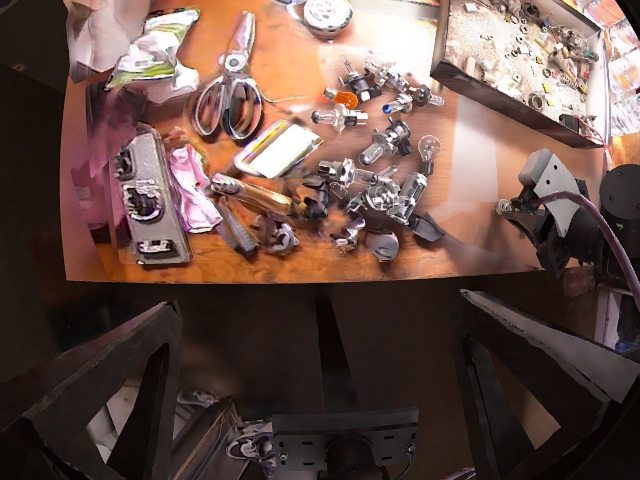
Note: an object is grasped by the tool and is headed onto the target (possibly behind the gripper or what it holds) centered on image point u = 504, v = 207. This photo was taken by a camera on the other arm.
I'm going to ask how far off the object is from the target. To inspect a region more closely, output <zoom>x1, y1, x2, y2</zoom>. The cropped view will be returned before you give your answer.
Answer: <zoom>440, 170, 540, 270</zoom>
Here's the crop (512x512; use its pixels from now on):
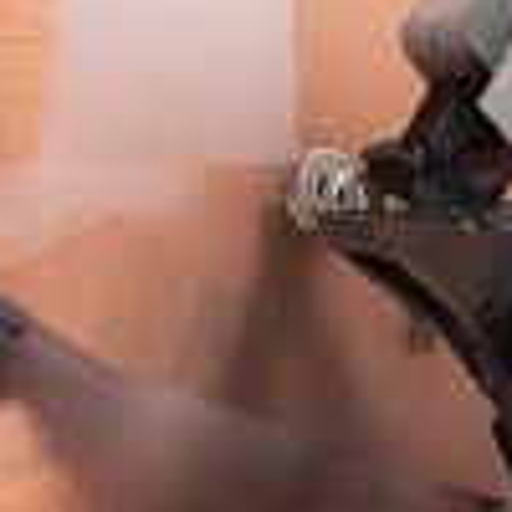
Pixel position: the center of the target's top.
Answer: x=331, y=190
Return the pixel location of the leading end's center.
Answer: x=344, y=203
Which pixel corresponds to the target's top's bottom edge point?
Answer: x=333, y=231
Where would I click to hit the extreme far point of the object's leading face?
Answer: x=370, y=202
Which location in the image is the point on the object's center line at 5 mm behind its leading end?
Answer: x=355, y=203
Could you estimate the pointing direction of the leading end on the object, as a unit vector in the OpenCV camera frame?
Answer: [-0.04, -0.07, 1.00]
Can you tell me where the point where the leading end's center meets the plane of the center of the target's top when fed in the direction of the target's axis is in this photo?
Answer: x=330, y=204
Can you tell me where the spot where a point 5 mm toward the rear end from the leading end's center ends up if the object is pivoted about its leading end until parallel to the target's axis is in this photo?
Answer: x=355, y=203
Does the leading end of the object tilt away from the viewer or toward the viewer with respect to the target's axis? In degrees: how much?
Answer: Hard to tell from this view: probably between 23 degrees toward and 10 degrees away. I'd look again from closer, or from another side.
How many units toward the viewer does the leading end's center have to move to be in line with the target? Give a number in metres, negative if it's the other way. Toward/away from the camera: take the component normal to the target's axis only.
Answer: -0.0006
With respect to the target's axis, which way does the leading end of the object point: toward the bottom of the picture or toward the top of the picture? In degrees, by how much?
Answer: Hard to tell from this view: probably between 8 degrees up and 26 degrees down. I'd look again from closer, or from another side.
